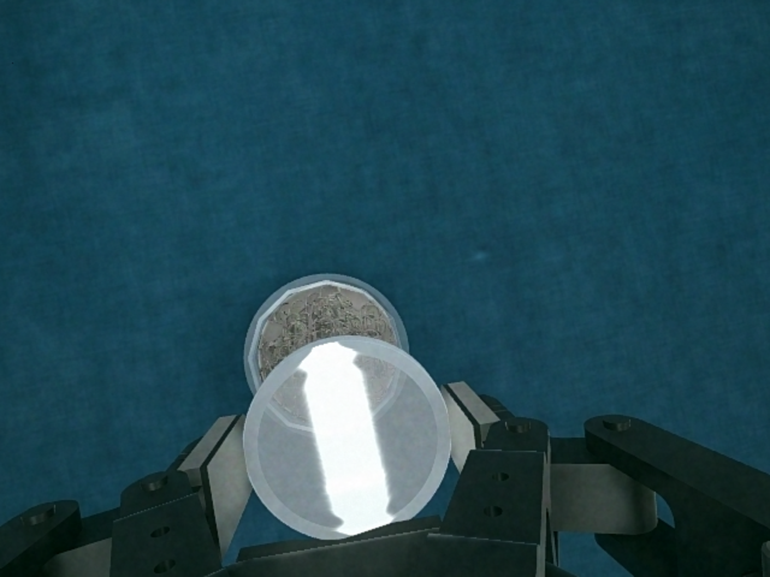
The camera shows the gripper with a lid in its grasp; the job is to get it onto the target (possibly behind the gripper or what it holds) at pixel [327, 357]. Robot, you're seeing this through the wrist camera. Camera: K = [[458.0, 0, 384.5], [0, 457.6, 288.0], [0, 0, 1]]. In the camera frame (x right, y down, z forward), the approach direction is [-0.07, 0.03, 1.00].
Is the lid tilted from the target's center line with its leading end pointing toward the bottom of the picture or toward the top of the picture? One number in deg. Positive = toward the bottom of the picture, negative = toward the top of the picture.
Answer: -5.8
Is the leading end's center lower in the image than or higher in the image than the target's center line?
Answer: Lower
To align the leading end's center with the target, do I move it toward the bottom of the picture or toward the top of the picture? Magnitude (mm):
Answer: Up, 20 mm
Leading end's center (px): [348, 433]
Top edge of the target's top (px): [327, 280]
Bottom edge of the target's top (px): [326, 435]
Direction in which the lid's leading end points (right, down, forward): [-0.09, -0.08, 0.99]
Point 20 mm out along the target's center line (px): [323, 365]
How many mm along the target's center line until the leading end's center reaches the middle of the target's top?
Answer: Unclear from nearly end-on: probably 6 to 23 mm. A side view would help.
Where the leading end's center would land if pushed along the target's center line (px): [349, 416]
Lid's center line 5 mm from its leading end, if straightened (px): [348, 438]
